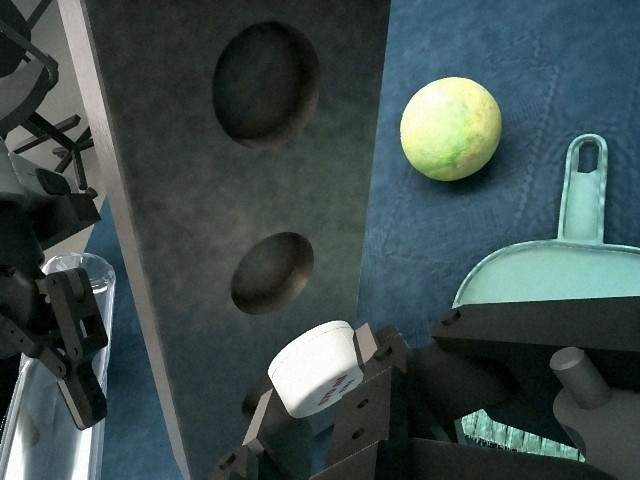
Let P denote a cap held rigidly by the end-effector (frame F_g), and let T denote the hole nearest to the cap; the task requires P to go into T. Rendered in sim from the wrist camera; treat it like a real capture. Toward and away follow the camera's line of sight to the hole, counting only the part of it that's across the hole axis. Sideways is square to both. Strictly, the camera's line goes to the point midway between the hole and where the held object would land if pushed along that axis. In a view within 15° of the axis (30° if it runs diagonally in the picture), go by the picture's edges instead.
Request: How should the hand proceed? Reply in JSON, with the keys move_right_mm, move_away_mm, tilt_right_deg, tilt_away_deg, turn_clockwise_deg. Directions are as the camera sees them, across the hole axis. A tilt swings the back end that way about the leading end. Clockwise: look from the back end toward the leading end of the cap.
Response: {"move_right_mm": 9.1, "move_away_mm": -8.7, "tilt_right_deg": 10, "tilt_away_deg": -13, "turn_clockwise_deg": 0}
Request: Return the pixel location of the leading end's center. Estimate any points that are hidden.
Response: (309, 348)
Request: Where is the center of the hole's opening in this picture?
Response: (274, 274)
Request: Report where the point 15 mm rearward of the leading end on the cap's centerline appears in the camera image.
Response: (331, 386)
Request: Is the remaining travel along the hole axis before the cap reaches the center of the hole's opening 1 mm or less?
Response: No
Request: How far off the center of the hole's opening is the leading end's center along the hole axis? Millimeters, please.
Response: 29 mm
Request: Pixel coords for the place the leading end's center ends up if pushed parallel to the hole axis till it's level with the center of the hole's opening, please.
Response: (267, 302)
